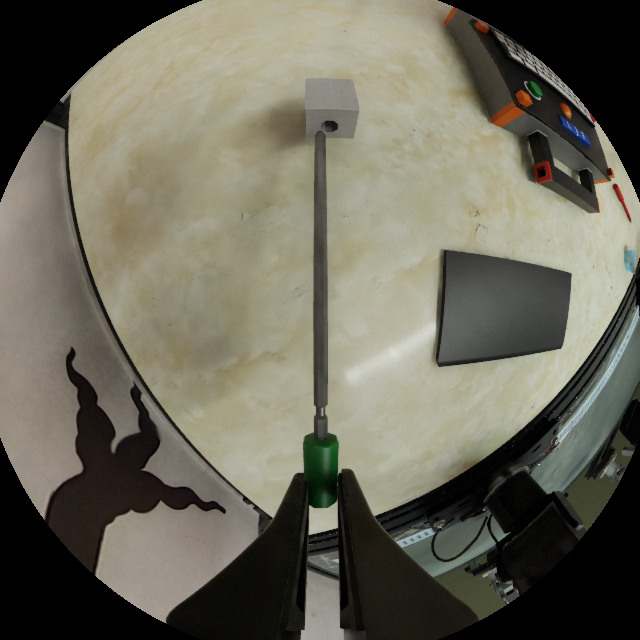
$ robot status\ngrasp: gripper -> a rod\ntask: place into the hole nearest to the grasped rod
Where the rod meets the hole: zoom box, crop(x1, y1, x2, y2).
crop(260, 100, 360, 200)
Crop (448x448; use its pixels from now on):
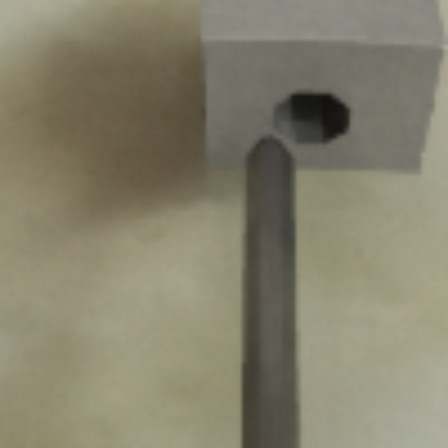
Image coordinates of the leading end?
(269, 140)
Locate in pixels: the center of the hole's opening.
(311, 118)
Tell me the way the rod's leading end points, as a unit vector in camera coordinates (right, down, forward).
[0.00, -1.00, 0.05]
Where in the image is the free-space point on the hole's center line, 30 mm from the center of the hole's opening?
(324, 310)
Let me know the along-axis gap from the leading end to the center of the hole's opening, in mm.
5.7
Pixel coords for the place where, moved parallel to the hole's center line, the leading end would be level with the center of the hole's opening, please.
(268, 109)
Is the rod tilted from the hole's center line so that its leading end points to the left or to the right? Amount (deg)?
1° right
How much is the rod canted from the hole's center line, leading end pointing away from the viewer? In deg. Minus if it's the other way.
1
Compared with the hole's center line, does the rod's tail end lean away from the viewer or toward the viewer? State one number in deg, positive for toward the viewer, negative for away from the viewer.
1
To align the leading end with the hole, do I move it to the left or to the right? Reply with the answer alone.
right
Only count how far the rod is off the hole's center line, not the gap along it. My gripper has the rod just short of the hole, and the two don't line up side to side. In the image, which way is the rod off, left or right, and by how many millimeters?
Left, 4.6 mm
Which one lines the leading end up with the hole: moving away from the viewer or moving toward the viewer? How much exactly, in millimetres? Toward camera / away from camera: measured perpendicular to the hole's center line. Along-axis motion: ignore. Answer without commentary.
1.8 mm away
